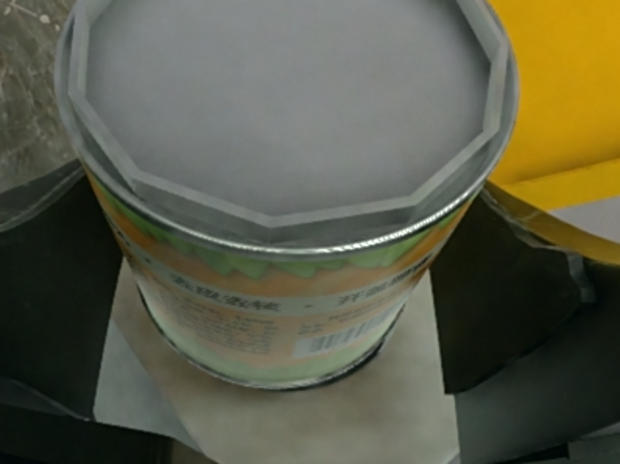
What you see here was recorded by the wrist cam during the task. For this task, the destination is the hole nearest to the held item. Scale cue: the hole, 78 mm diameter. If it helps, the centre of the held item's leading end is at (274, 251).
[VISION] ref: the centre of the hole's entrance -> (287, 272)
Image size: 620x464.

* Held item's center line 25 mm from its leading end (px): (277, 208)
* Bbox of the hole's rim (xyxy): [165, 170, 406, 390]
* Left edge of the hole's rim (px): (167, 257)
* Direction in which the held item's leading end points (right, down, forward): [-0.05, 0.62, 0.78]
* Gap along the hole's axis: 26 mm
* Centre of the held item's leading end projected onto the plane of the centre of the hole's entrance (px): (271, 285)
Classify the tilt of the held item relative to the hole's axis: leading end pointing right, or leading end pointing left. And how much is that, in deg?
0°
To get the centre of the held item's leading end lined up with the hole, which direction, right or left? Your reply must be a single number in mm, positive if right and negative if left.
4
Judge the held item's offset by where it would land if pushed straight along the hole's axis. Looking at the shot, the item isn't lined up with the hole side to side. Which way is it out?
Left
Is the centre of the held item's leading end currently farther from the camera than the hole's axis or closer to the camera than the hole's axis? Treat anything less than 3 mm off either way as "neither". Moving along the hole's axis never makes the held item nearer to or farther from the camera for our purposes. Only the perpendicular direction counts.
Closer
